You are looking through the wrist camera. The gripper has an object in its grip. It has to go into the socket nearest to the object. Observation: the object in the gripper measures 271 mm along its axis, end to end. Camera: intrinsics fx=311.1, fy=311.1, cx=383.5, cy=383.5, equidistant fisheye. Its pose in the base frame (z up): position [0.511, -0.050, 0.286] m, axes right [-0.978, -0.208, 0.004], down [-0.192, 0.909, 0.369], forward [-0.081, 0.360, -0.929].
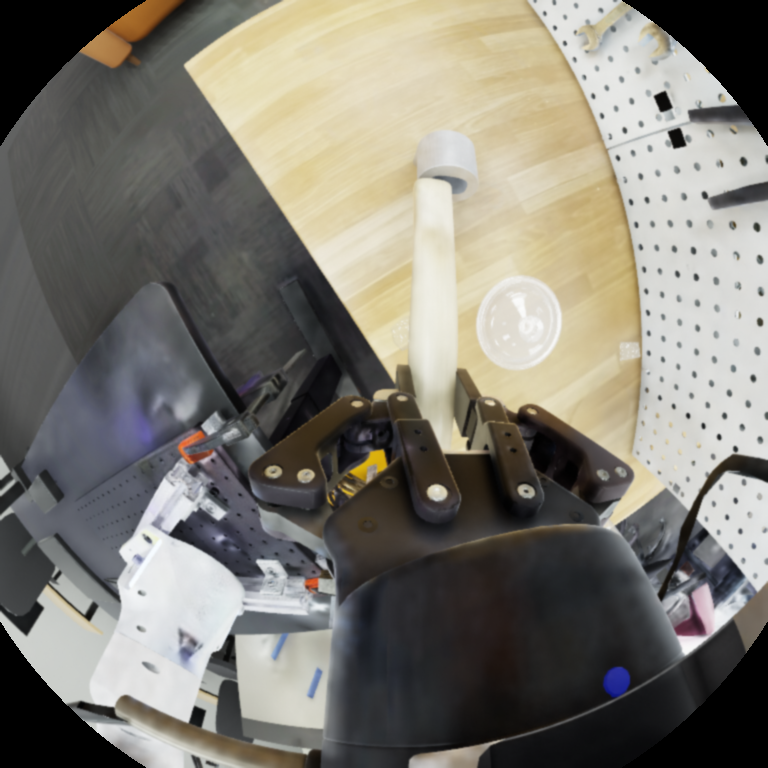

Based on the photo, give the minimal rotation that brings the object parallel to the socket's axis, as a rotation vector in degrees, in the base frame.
[-5, -1, 0]
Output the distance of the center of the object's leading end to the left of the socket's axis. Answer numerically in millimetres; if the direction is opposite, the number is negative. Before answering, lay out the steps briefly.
Leading end at [432, 186], socket at [447, 185]
Gap along the axis ≈ 2.2 mm
Pushed straight in, it lands at [432, 184]
Its miss has a component of 15.7 px left
Scale that way ≈ 1.37 px/mm
Offset = 15.7 / 1.37 = 11.5 mm
=> +11.5
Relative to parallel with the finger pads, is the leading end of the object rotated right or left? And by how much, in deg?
0°
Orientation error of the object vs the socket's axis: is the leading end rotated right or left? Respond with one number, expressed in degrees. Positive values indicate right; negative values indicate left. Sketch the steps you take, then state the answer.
Leading end at [432, 186]
50 mm back along its center line: [433, 239]
If it were straight, that would be at [432, 243]
The difference has a component of 1.1 px right
At about 1.53 px/mm, that's 1.1 / 1.53 = 0.7 mm
Its rear end leans asin(0.7 / 50) = 1° that way, so its leading end points left
=> -1
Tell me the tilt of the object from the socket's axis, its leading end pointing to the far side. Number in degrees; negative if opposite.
+5
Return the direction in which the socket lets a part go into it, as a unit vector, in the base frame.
[0.13, -0.90, -0.42]
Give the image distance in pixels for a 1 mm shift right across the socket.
1.4
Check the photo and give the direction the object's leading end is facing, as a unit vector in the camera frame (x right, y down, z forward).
[0.06, -0.99, 0.15]
